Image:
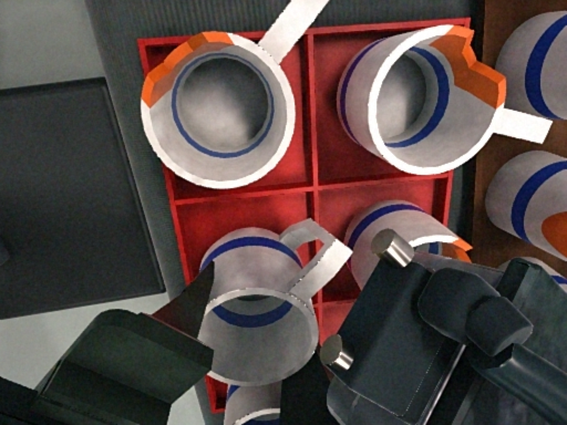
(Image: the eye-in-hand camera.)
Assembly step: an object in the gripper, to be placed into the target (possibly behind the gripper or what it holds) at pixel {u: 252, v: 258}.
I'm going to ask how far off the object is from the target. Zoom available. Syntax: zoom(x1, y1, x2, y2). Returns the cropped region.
zoom(120, 120, 380, 380)
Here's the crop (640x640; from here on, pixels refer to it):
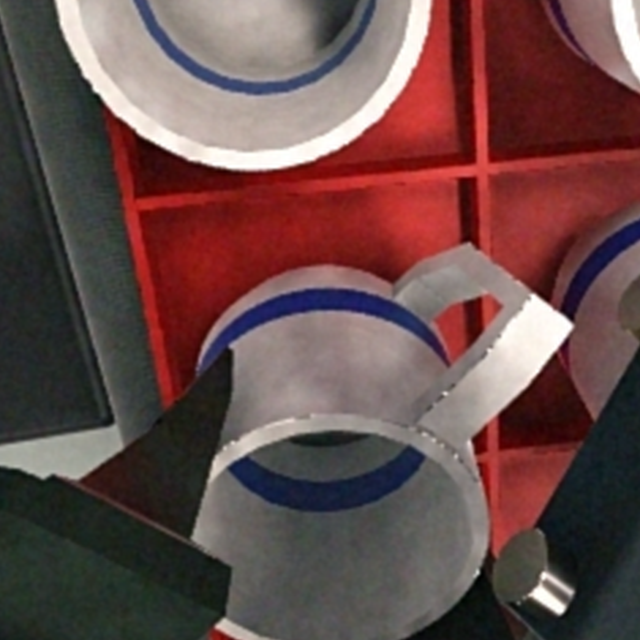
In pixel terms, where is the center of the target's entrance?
(327, 341)
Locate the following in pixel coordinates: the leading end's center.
(324, 356)
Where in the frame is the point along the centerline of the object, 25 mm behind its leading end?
(326, 424)
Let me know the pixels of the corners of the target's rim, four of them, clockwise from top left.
(137, 210), (477, 175), (488, 453), (191, 491)
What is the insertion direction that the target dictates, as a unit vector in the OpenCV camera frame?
[-0.11, -0.36, 0.92]
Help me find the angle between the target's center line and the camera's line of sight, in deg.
29
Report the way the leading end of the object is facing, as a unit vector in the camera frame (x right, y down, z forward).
[-0.10, -0.43, 0.90]
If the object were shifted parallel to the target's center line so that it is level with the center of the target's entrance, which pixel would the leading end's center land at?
(324, 345)
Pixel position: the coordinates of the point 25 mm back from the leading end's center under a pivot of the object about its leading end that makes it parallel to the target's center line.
(328, 416)
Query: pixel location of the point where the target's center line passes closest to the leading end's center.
(327, 353)
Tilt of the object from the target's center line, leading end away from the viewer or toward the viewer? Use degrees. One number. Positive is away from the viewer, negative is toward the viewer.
-4
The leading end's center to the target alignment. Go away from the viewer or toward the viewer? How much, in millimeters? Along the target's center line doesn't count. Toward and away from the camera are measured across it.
0.8 mm toward
